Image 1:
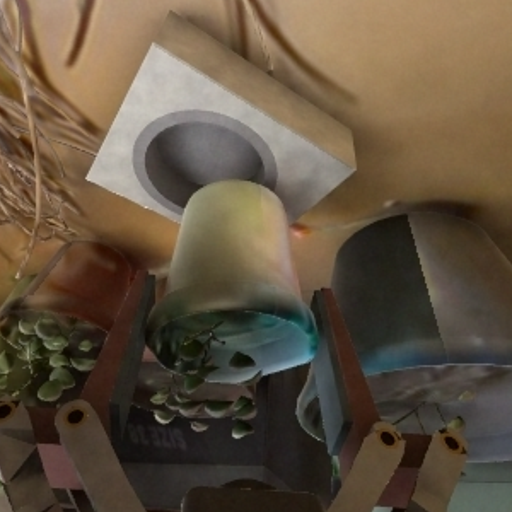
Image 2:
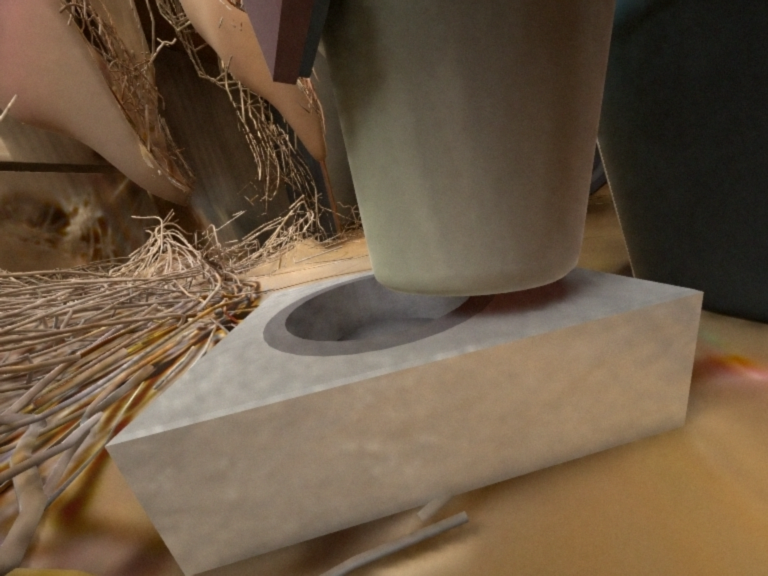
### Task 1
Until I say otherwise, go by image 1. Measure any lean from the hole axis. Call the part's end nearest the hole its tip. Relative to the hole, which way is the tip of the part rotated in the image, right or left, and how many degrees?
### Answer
Left, 5 degrees

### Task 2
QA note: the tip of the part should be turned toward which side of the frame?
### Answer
Right

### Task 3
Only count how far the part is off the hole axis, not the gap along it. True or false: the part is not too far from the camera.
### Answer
False

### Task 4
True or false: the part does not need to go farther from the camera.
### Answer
True

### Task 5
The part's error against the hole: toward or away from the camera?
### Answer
Away

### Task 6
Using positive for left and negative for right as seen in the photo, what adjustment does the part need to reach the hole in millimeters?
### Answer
+18 mm

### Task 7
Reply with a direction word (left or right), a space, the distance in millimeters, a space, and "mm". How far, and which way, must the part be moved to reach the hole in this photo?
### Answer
left 18 mm
